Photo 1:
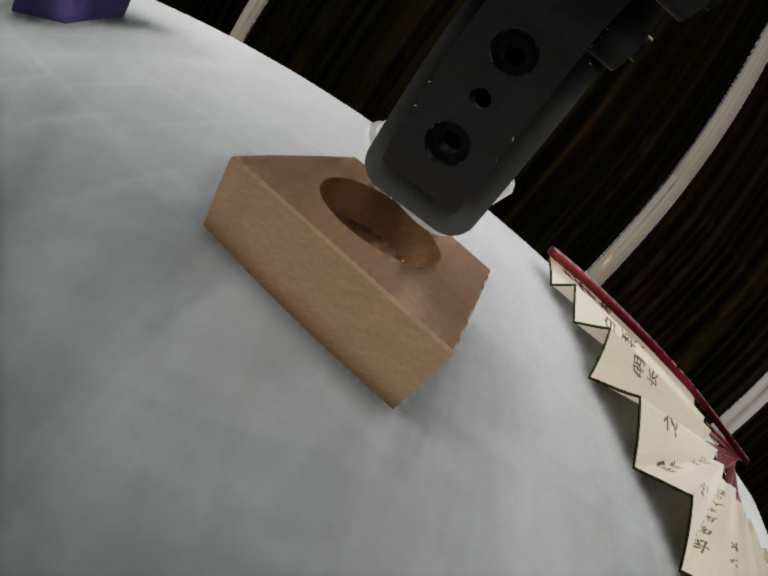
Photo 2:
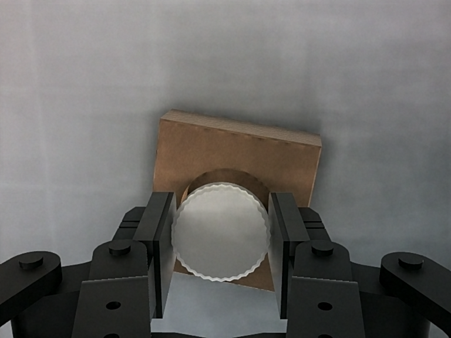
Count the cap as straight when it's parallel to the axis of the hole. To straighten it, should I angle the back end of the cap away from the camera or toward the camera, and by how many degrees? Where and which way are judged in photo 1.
Away from the camera, 9.6 degrees
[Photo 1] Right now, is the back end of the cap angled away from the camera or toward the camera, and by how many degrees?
Toward the camera, 9.6 degrees
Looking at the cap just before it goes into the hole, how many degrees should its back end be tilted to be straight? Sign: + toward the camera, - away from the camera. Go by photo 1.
-9.6°
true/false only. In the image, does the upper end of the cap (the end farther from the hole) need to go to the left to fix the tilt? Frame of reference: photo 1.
true
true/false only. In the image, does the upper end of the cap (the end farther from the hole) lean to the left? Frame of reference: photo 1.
false
